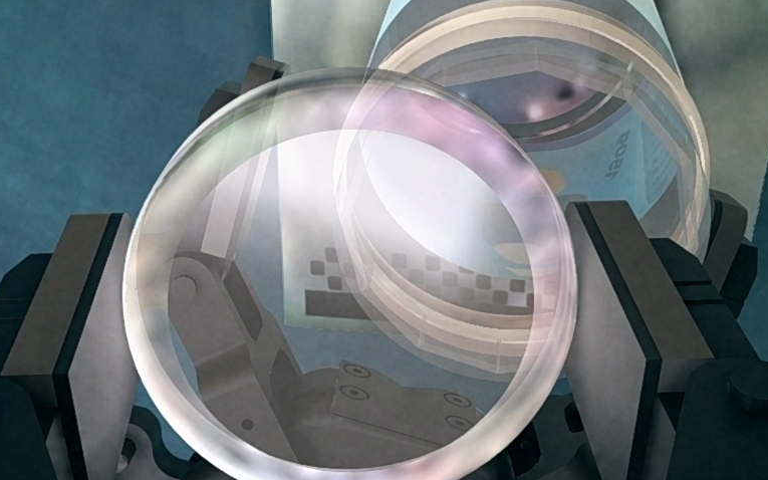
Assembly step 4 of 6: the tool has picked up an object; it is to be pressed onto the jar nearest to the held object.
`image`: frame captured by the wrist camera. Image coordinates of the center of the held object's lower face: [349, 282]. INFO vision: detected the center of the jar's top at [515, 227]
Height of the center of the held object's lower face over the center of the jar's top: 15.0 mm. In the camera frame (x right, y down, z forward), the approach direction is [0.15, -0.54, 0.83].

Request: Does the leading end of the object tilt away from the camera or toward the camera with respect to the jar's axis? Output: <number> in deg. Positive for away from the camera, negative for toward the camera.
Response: +13
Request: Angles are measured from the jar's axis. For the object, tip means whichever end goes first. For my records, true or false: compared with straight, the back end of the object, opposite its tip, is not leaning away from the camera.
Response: True
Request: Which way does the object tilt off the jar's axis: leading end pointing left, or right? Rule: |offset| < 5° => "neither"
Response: left
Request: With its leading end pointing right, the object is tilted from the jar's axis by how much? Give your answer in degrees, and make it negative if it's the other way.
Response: -8
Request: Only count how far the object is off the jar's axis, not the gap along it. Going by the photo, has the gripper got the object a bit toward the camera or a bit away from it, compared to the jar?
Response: A bit away from the camera, 3 mm.
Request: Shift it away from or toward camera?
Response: Toward
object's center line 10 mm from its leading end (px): [351, 309]
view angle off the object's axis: 20°
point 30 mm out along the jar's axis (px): [515, 350]
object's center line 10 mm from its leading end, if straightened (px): [338, 324]
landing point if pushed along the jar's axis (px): [362, 227]
